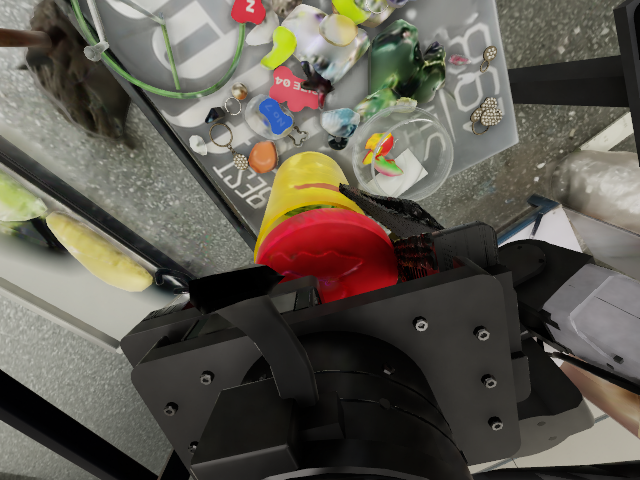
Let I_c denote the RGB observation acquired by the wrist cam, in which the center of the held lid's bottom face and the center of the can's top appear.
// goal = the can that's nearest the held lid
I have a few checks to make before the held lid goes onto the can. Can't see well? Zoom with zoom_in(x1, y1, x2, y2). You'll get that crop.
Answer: zoom_in(240, 80, 520, 360)
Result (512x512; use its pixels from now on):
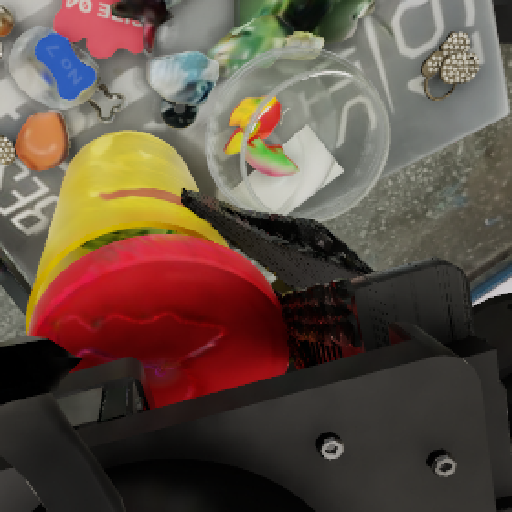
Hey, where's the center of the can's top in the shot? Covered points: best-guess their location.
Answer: (142, 330)
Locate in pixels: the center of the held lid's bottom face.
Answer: (156, 345)
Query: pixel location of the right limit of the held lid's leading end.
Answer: (281, 327)
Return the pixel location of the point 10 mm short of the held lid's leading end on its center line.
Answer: (159, 365)
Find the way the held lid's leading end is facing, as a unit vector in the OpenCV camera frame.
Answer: [-0.09, -0.57, 0.81]
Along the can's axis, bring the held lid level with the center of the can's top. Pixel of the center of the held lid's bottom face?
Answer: (154, 332)
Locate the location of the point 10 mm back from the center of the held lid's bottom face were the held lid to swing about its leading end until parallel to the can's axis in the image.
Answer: (159, 362)
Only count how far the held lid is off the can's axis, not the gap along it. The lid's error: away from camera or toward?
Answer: Away from the camera.
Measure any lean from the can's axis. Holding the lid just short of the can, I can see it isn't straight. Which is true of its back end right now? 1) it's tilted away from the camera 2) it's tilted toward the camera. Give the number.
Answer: 1
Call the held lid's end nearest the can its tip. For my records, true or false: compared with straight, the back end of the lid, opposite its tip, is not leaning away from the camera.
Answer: False
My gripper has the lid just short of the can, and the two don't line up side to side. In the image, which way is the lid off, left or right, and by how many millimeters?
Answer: Right, 4.3 mm
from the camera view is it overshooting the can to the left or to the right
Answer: to the right
